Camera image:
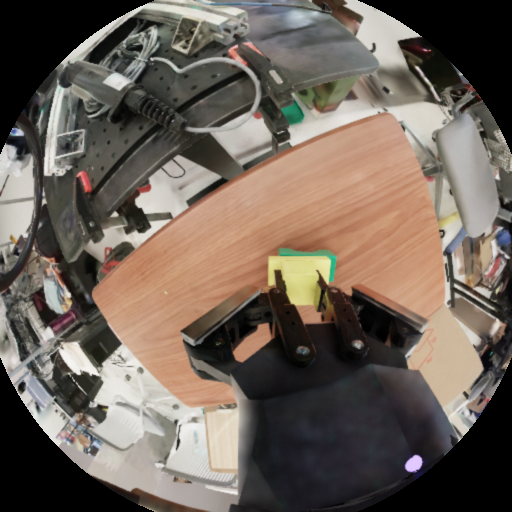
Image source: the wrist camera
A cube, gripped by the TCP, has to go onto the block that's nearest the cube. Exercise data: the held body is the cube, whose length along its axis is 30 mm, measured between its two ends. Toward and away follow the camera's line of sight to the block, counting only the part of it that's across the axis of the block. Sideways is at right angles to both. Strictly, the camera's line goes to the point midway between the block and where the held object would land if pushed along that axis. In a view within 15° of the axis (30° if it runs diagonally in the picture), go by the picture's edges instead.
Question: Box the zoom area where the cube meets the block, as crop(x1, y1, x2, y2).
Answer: crop(210, 220, 360, 370)
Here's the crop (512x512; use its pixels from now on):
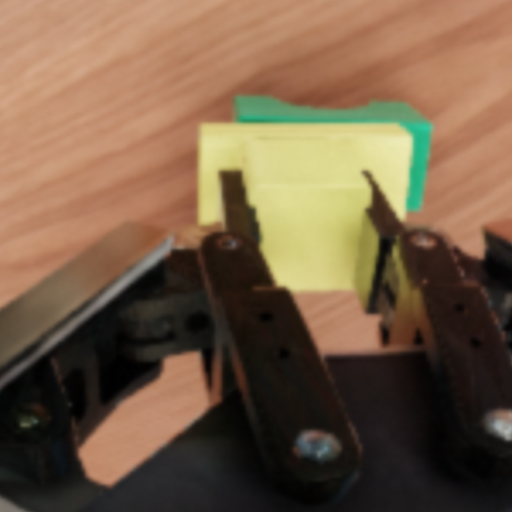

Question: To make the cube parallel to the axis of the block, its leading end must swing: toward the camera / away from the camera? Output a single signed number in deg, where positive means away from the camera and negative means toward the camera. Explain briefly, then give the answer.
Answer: If it were straight, the cube would be seen about 22° from end-on
It's seen about 27° from end-on
Its rear end leans 27 - 22 = 5° away from the camera, so its leading end points toward the camera
So: 5

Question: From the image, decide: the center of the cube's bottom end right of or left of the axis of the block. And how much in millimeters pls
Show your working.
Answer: Leading end at (288, 187), block at (306, 185)
Gap along the axis ≈ 1.9 mm
Pushed straight on, it lands at (287, 185)
Its miss has a component of 17.9 px left
Scale that way ≈ 3.57 px/mm
Offset = 17.9 / 3.57 = 5.0 mm
So: Left, 5.0 mm
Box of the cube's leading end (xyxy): [233, 138, 344, 233]
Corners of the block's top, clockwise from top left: (198, 135), (414, 135), (404, 230), (198, 233)
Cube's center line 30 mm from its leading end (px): (305, 241)
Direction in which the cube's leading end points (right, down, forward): [0.05, -0.33, 0.94]
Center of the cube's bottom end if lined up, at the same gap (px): (307, 187)
